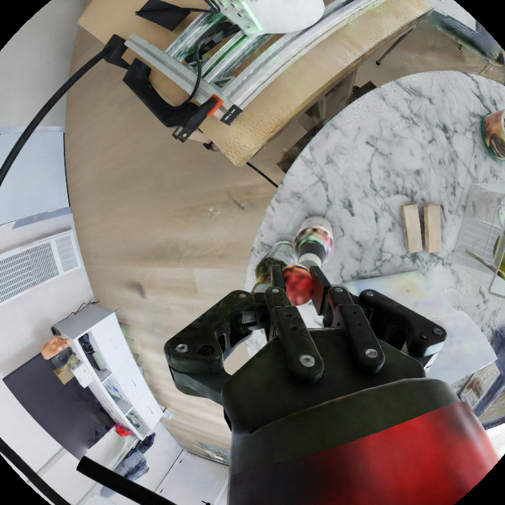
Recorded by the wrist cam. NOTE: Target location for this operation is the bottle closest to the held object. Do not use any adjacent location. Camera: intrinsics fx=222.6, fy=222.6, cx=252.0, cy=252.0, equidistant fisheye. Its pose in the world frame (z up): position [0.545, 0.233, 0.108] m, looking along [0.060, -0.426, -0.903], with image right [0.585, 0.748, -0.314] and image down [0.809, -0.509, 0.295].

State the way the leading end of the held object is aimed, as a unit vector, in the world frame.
[-0.18, -0.23, -0.96]
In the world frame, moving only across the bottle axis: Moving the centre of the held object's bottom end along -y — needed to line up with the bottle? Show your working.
Move right ≈ 9.2 mm, along [0.75, 0.66, 0.00]
Move farther from the camera ≈ 0.3 mm, along [0.66, -0.75, 0.00]
y: 9.2 × 0.66 + 0.3 × -0.75 = 5.8 mm
Answer: no
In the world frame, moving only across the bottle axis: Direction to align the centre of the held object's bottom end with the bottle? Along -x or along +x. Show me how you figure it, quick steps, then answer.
Move right ≈ 9.2 mm, along [0.75, 0.66, 0.00]
Move farther from the camera ≈ 0.3 mm, along [0.66, -0.75, 0.00]
x: 9.2 × 0.75 + 0.3 × 0.66 = 7.1 mm
Answer: +x
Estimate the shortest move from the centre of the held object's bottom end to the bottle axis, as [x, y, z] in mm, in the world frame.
[7.1, 5.9, 0.0]
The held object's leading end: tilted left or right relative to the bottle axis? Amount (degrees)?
left, 17 deg
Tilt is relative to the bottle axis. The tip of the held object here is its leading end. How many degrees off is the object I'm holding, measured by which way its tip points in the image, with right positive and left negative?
-17°
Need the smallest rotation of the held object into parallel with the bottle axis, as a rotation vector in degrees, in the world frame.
[13, -11, 0]
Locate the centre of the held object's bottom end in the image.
(294, 278)
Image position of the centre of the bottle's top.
(308, 271)
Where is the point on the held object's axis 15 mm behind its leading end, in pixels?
(297, 287)
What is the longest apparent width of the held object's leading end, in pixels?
32 px
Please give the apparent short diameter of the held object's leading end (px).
29 px
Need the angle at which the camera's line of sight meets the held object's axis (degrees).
27 deg
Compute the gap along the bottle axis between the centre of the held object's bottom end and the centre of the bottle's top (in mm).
21.9 mm
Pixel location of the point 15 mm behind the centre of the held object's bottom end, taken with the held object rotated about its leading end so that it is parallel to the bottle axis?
(291, 287)
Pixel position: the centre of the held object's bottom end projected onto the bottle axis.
(305, 282)
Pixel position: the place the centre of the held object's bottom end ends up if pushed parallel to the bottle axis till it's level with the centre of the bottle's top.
(297, 268)
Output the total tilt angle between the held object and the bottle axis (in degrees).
17 deg
